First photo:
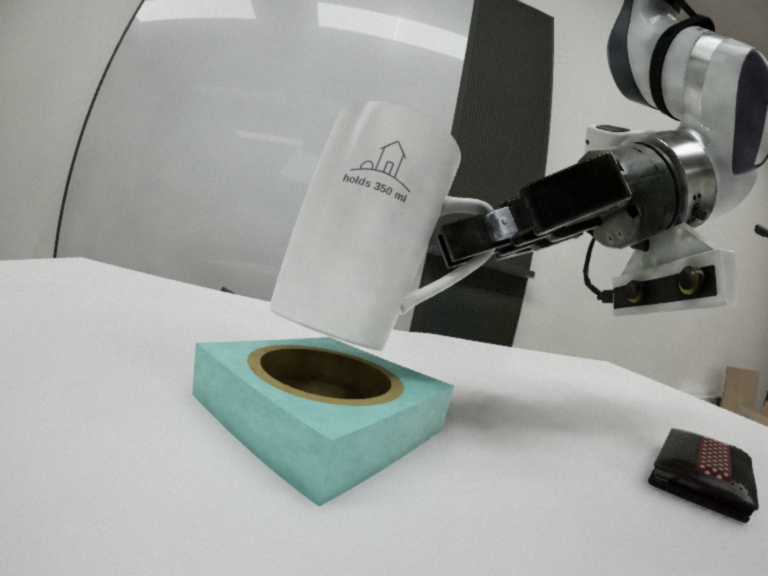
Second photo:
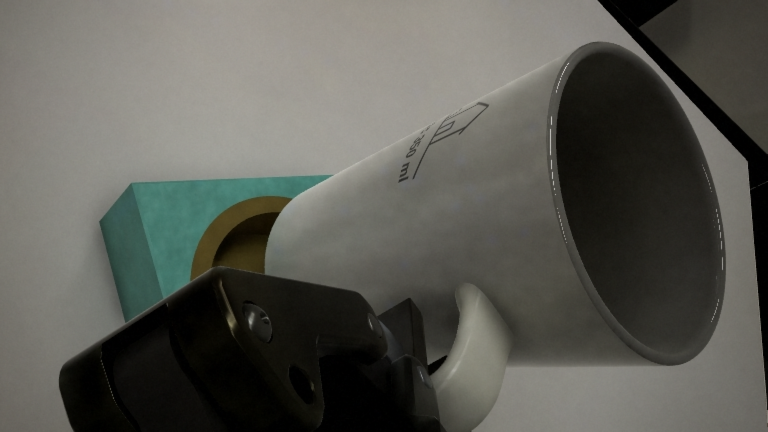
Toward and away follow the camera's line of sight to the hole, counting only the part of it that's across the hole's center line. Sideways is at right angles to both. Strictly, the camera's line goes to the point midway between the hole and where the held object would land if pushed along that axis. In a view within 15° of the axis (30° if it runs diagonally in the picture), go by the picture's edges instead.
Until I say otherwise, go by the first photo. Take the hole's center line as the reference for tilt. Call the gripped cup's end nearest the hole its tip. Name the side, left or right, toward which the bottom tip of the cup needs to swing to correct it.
right
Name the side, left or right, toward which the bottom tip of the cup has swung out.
left
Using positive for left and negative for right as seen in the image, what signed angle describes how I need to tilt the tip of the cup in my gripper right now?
-8°
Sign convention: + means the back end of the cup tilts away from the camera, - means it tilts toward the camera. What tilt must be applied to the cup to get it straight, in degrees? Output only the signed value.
-9
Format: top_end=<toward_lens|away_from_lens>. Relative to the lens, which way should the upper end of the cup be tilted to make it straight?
top_end=toward_lens
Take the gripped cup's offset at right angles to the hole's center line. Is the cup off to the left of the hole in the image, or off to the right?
It's off to the left.
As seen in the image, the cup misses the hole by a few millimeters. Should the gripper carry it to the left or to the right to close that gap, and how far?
To the right, 4.6 mm
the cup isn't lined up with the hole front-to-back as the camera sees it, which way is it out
back, away from the camera
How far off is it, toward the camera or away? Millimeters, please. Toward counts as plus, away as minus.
-2.7 mm
